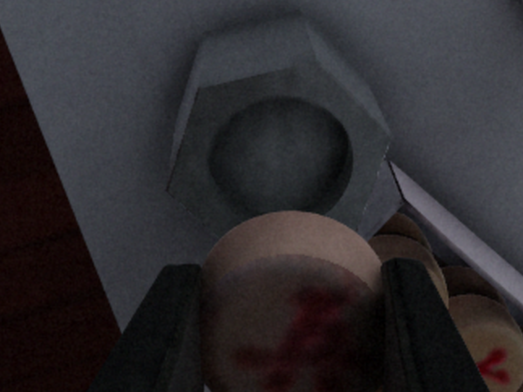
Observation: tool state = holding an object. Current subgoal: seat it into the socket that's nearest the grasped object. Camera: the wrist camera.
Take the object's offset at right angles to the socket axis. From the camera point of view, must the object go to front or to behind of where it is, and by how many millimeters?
To behind, 6.3 mm
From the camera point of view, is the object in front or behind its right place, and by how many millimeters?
In front, 6.3 mm
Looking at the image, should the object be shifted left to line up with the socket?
No
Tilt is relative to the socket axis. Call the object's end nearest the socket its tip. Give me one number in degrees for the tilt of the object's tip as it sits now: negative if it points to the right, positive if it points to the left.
-6°
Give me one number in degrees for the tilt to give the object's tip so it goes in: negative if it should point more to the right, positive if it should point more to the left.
+6°
